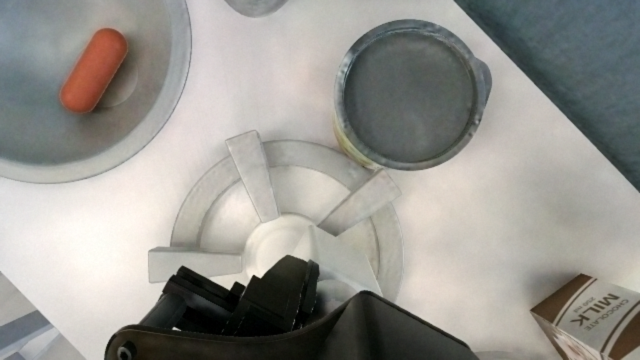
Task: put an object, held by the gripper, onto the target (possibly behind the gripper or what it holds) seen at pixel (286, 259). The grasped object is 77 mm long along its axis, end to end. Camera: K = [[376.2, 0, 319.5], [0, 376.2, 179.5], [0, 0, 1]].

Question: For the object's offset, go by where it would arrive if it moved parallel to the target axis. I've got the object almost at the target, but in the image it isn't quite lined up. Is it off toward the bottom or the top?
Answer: bottom
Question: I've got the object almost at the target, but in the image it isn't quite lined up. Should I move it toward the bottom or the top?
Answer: top
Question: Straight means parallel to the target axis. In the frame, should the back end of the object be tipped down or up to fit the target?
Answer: up
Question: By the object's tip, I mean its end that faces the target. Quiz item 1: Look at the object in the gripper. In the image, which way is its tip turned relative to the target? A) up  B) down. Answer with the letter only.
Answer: A
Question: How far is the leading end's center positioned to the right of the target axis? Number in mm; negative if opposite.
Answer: 19.1
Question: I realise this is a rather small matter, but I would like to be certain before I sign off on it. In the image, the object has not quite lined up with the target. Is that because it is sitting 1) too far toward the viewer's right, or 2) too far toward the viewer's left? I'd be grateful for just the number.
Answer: 1
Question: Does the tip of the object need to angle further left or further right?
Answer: Further right
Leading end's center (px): x=322, y=267
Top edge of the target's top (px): x=286, y=226
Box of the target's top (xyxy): [254, 226, 319, 291]
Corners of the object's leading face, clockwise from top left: x=309, y=222, x=368, y=254, x=335, y=312, x=276, y=281
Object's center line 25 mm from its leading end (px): x=325, y=284
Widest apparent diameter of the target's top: 66 px
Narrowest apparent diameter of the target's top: 64 px
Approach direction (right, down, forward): [-0.02, 0.01, 1.00]
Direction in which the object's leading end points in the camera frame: [-0.05, -0.06, 1.00]
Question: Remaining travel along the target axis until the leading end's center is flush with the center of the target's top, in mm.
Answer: Can't tell exactly from nearly end-on: roughly 0 to 22 mm. A side view would help.
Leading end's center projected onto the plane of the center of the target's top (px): x=321, y=261
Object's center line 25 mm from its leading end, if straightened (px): x=324, y=280
